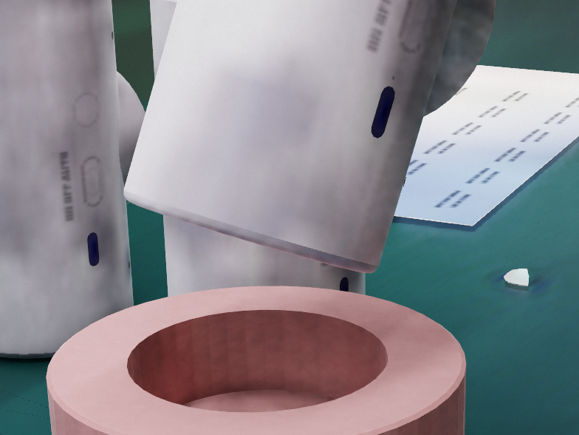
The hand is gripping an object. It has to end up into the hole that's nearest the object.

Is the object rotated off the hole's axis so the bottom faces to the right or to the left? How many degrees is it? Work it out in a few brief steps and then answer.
Bottom at [249, 237]
30 mm back along its center line: [296, 77]
If it were straight, that would be at [243, 72]
The difference has a component of 53.8 px to the right
At about 5.68 px/mm, that's 53.8 / 5.68 = 9.5 mm
Its back end leans asin(9.5 / 30) = 18° that way, so its bottom points to the left
=> left, 18°
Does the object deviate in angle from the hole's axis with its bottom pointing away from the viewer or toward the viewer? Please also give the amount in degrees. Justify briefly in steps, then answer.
If it were straight, the object would be seen about 72° from end-on
It's seen about 88° from end-on
Its back end leans 88 - 72 = 16° away from the viewer, so its bottom points toward the viewer
=> toward, 16°
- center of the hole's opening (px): [258, 356]
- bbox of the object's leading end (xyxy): [121, 199, 375, 275]
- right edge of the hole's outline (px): [387, 352]
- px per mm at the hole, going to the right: 5.3
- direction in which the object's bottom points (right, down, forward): [-0.29, 0.95, 0.08]
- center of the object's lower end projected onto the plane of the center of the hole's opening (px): [254, 357]
